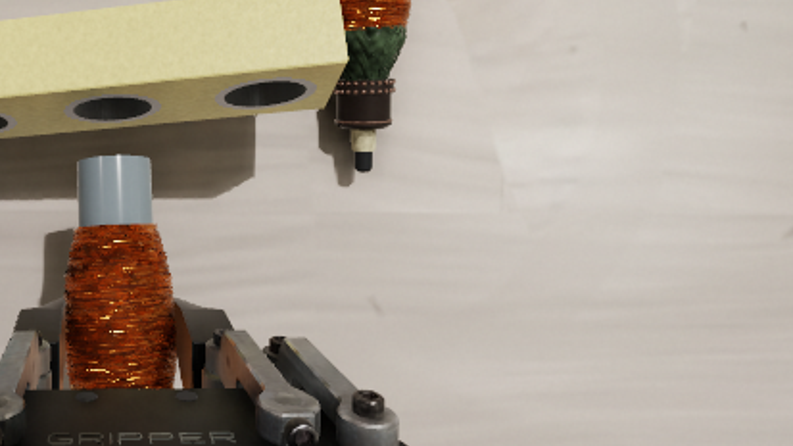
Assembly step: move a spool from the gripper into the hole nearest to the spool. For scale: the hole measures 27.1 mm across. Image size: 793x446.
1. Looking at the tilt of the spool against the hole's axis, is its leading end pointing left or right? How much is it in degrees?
0.8° right
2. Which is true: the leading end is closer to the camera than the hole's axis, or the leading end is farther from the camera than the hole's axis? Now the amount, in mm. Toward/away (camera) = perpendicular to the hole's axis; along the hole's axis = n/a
Hard to tell from this view: probably between 8 mm closer and 2 mm farther. A closer look or another angle would help.
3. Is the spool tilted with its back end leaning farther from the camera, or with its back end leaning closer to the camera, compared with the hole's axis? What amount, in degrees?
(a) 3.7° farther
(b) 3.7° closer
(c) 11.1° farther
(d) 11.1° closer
a
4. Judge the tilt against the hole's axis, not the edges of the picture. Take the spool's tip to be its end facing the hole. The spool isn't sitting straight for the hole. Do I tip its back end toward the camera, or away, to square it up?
Toward
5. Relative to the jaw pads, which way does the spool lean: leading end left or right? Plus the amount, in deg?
2.3° left
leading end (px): (113, 161)
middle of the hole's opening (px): (112, 109)
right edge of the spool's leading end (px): (150, 159)
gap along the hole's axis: 18 mm
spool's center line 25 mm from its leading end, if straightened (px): (117, 235)
